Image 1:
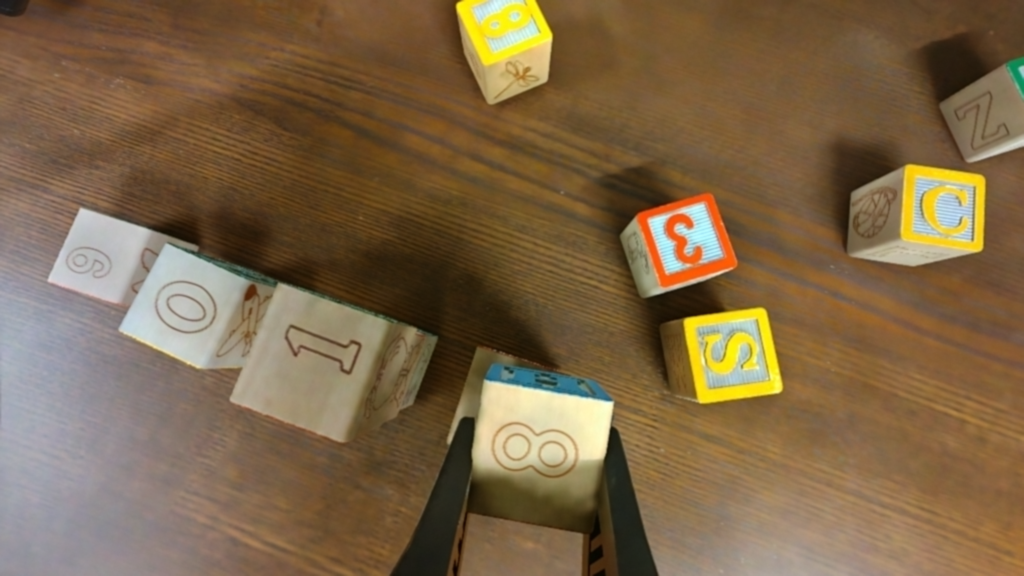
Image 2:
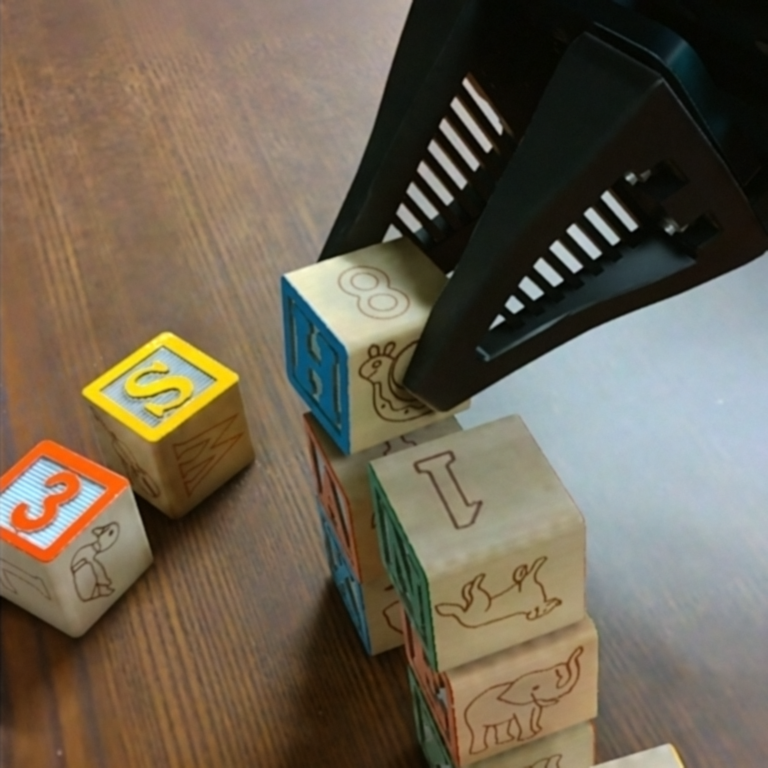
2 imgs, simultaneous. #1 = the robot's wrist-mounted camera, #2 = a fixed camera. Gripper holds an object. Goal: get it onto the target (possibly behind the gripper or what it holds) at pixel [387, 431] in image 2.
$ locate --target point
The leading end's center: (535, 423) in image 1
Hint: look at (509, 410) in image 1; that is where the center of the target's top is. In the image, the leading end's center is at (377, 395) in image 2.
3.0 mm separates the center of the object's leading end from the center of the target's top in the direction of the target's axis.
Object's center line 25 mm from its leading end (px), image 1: (537, 450)
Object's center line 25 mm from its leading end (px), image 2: (376, 305)
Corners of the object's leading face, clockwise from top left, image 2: (286, 379), (402, 338), (470, 412), (349, 459)
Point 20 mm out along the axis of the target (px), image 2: (379, 363)
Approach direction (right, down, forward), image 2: [0.09, 0.72, 0.69]
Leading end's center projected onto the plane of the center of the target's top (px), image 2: (378, 405)
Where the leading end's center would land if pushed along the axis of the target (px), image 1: (535, 422)

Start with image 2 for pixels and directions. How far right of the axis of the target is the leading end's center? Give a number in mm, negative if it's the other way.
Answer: -1.3

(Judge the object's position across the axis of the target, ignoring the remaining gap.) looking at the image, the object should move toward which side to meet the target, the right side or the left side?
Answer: the right side

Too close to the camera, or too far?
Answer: Too far.

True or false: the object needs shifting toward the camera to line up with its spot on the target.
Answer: True

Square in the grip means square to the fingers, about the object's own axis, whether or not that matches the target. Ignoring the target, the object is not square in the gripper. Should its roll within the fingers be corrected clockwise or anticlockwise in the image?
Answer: Anticlockwise

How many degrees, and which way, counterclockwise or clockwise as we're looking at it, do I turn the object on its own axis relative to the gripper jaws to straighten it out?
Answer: 5 degrees counterclockwise

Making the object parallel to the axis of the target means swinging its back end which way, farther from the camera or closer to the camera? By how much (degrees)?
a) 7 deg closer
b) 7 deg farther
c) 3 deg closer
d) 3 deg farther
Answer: c

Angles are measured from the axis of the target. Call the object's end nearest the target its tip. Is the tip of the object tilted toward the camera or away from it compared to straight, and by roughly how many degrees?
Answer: Toward the camera, 3°

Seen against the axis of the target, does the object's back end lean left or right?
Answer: Right

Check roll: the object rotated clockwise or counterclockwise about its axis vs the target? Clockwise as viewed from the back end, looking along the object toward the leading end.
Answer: Counterclockwise

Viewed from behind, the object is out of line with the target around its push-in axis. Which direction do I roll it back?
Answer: Clockwise
